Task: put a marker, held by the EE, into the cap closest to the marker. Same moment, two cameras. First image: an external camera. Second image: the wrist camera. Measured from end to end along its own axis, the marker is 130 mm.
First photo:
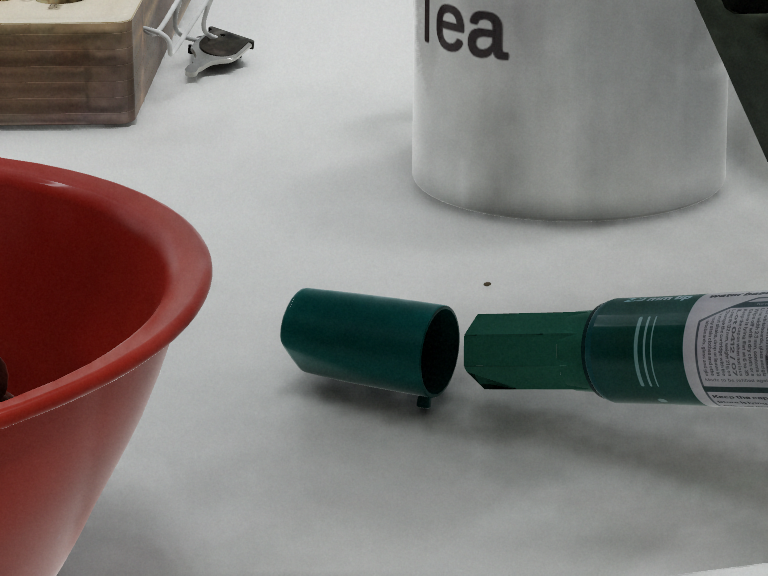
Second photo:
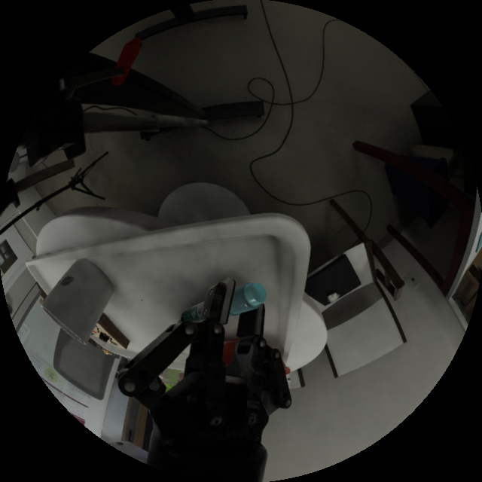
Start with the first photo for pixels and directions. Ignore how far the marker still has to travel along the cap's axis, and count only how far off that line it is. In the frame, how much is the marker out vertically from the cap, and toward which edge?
1.5 mm, toward the top edge
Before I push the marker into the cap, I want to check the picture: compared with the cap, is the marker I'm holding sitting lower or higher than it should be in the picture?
higher
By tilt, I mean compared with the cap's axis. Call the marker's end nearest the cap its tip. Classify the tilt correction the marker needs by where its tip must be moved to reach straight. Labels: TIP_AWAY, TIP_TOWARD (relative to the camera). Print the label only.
TIP_TOWARD
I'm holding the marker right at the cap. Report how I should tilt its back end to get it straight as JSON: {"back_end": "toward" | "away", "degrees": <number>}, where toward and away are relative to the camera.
{"back_end": "away", "degrees": 13.8}
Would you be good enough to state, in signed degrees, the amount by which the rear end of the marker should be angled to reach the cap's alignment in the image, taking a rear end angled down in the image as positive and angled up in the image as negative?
+8.0°
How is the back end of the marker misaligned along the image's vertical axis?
Tilted up
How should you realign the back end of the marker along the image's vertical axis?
Tilt it down
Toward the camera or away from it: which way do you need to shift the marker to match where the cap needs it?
Toward
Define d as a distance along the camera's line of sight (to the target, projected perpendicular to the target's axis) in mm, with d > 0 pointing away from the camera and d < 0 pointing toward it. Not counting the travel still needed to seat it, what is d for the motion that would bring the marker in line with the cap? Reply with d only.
-3.3
